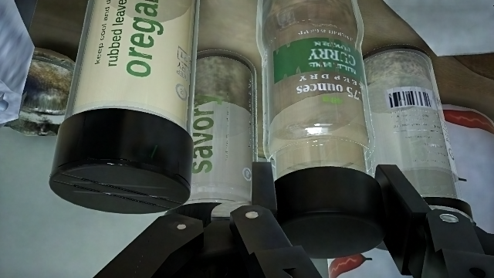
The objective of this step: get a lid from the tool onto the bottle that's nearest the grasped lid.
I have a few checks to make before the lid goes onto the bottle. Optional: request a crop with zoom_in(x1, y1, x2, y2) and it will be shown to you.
zoom_in(220, 58, 440, 278)
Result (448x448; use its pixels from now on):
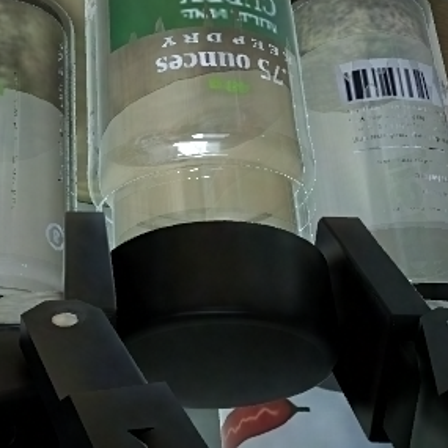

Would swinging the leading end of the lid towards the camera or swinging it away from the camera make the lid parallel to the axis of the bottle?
towards

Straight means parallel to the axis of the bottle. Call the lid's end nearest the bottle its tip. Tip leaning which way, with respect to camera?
Away from the camera.

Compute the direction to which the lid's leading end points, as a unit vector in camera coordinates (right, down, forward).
[0.03, -0.82, 0.57]

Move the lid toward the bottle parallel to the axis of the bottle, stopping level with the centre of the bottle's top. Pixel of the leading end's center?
x=207, y=256

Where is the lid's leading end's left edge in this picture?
x=95, y=285

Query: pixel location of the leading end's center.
x=209, y=278

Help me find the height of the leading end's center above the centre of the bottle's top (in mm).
4.3

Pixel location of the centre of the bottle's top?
x=206, y=256
